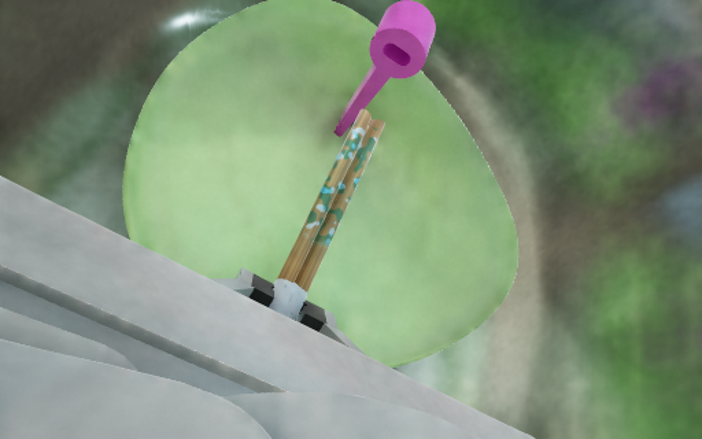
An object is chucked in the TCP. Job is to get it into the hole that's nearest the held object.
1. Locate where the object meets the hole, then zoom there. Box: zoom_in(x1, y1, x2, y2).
zoom_in(240, 0, 480, 240)
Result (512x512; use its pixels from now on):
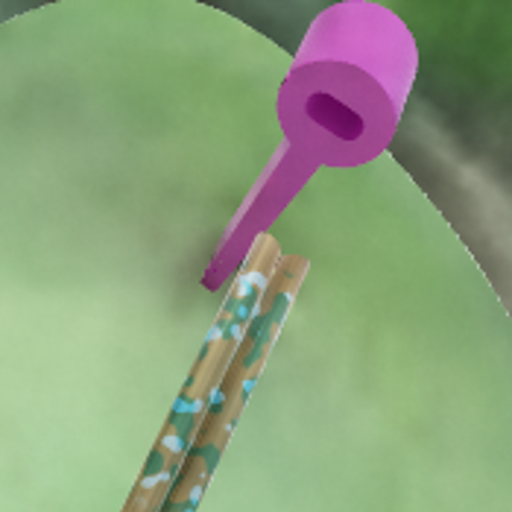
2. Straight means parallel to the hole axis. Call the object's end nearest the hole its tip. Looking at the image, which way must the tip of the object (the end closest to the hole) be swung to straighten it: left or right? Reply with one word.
left
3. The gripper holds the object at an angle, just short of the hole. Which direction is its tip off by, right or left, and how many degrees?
Right, 2 degrees
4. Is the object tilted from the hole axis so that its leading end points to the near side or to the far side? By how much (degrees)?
Near side, 9°
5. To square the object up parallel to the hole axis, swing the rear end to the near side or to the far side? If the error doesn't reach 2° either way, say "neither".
Near side
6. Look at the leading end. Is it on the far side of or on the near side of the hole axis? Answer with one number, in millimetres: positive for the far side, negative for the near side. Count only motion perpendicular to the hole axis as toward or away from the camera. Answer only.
+13.2
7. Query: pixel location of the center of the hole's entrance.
(334, 116)
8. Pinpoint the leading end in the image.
(284, 249)
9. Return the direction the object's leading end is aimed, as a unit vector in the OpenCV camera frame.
[0.38, -0.84, 0.38]
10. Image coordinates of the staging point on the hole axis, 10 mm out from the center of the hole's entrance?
(323, 143)
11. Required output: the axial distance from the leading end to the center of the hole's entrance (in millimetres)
31.5 mm
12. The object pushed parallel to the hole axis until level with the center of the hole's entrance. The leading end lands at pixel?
(320, 162)
